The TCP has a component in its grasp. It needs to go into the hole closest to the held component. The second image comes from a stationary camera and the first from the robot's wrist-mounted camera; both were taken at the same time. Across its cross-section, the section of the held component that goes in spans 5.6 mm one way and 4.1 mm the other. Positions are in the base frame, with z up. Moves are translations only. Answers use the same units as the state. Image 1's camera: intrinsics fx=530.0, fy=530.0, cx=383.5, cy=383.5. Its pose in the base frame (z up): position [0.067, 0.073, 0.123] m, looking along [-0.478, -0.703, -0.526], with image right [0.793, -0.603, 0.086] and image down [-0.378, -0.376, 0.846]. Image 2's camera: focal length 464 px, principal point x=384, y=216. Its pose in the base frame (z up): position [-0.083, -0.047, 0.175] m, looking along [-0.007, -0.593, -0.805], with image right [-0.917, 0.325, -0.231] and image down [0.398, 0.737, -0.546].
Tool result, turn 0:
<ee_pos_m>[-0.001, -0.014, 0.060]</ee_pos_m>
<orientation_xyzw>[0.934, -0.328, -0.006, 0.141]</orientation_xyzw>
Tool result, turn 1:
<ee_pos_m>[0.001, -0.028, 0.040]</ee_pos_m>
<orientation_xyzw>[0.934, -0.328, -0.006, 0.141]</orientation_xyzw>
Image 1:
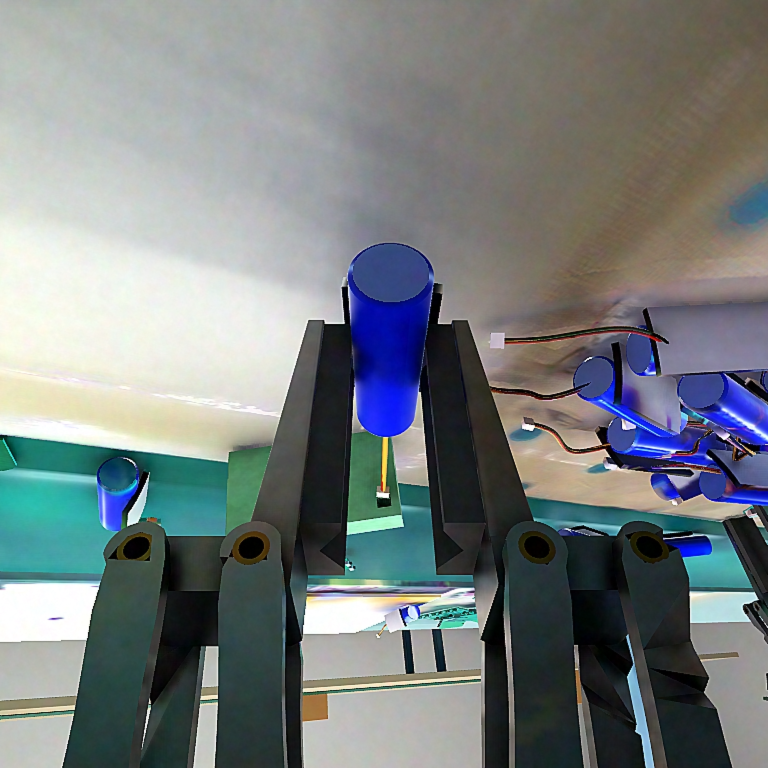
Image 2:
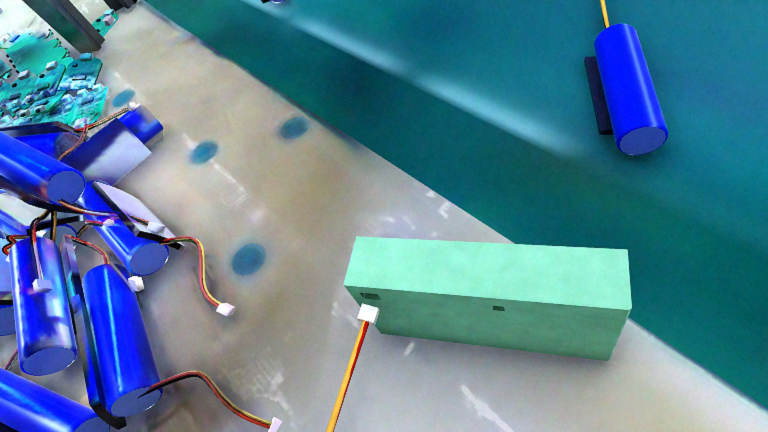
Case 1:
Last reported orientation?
[0.934, -0.328, -0.006, 0.141]
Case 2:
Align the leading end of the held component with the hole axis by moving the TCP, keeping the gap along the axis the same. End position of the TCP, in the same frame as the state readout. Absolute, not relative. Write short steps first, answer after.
Now at [0.001, -0.028, 0.040]
Move by [0.000, 0.000, 0.003]
x: 0.001 + 0.000 = 0.001
y: -0.028 + 0.000 = -0.028
z: 0.040 + 0.003 = 0.043
Final answer: [0.001, -0.028, 0.043]
